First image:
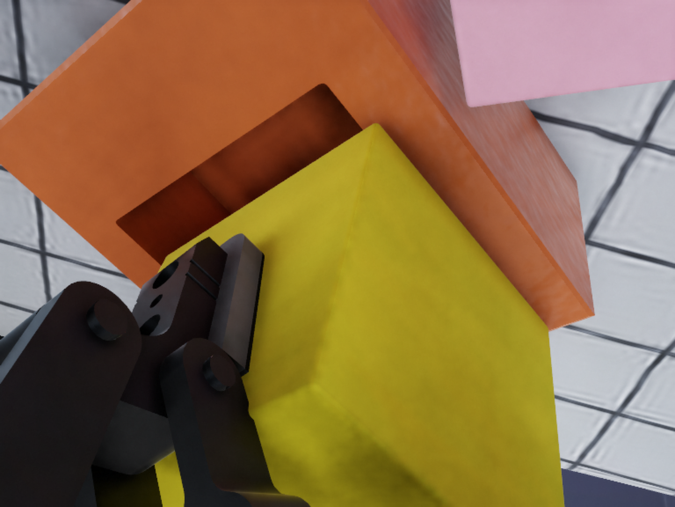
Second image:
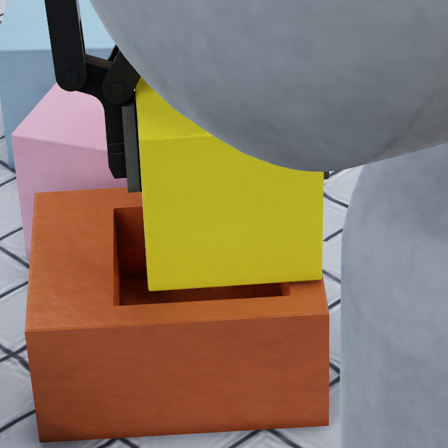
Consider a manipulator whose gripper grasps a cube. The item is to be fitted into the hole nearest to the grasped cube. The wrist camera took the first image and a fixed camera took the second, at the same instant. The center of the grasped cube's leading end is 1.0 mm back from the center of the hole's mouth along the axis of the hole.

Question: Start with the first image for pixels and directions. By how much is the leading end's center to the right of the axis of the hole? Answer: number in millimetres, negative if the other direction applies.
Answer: 14

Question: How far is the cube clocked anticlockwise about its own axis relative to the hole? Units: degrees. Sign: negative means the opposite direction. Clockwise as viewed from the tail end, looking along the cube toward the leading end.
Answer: 1

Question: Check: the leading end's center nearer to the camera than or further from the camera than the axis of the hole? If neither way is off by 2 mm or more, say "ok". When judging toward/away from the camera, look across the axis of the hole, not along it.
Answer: further

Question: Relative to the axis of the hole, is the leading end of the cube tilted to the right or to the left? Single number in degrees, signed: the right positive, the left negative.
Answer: -1
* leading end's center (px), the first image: (354, 290)
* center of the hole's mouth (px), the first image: (305, 262)
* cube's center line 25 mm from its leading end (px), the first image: (337, 364)
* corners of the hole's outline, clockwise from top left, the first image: (113, 222), (323, 80), (502, 304), (292, 386)
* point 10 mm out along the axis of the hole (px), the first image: (296, 289)
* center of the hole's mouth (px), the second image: (198, 250)
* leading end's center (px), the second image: (228, 238)
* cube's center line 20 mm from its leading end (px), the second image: (227, 198)
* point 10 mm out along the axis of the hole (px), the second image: (197, 230)
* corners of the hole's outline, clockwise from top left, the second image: (113, 208), (277, 198), (291, 295), (113, 306)
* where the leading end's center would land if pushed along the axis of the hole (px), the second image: (228, 240)
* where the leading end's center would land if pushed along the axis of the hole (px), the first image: (354, 287)
